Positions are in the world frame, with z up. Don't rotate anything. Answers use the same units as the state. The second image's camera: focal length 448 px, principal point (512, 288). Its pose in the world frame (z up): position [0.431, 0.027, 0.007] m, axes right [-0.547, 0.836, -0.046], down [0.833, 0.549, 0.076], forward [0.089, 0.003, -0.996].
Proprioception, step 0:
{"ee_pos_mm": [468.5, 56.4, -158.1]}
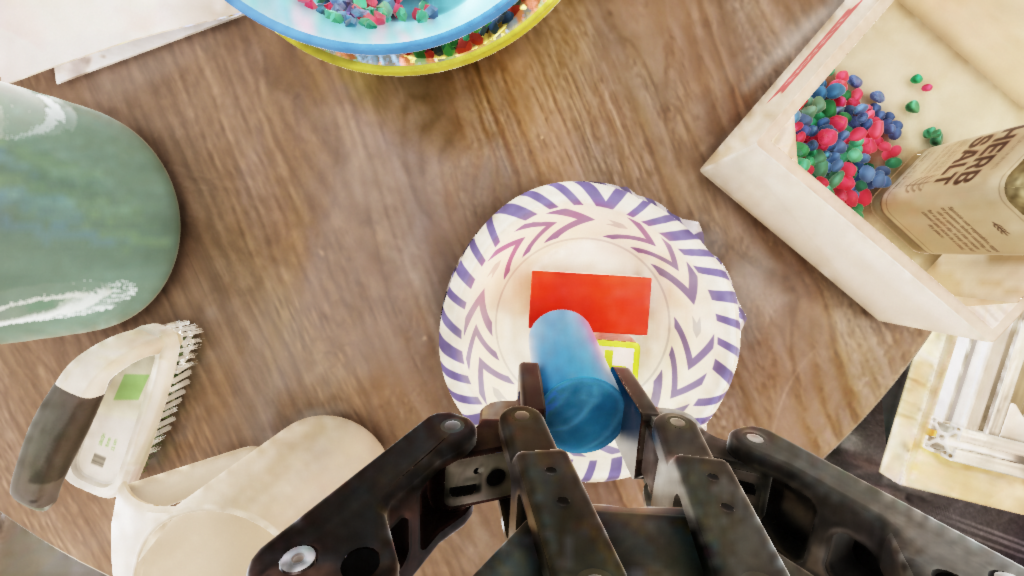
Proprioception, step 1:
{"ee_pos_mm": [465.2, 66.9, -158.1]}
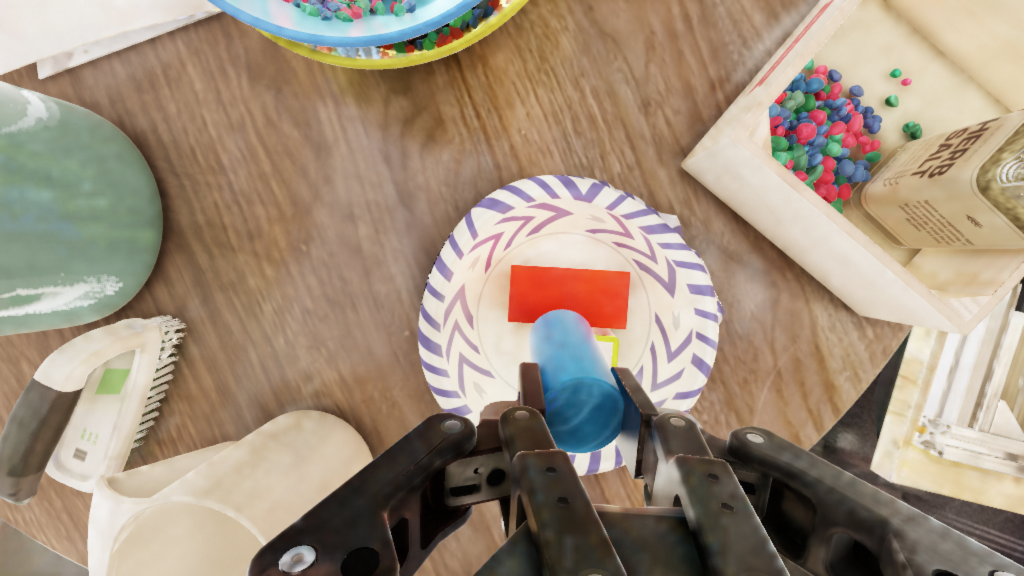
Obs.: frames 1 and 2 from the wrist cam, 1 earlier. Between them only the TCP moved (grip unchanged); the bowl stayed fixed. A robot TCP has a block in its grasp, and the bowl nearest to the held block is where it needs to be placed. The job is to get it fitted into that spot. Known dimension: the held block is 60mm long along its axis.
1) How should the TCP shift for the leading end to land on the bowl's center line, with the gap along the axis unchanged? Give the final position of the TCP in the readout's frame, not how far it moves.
[463.3, 69.0, -158.1]
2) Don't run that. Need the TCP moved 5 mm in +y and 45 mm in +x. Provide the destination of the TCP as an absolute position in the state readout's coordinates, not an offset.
[510.2, 71.9, -158.1]
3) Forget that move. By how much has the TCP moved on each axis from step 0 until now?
[-3.3, 10.5, 0.0]
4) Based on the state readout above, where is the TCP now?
[465.2, 66.9, -158.1]
